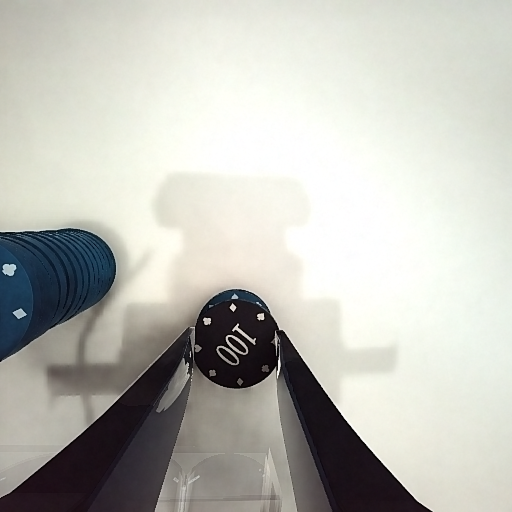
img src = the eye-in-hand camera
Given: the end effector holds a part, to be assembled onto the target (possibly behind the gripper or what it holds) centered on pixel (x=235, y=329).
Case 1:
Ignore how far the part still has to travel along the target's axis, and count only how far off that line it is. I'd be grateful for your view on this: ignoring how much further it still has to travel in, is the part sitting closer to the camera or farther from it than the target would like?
farther

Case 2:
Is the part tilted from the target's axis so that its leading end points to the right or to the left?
Right

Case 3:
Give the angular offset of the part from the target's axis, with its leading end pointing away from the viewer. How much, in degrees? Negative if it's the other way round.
-3

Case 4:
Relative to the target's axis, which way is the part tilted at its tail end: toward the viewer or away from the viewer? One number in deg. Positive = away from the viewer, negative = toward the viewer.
3
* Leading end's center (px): [237, 342]
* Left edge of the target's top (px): [195, 337]
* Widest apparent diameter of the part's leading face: 88 px
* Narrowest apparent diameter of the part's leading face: 85 px
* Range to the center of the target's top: 12.7 cm
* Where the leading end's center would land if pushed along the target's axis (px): [235, 331]
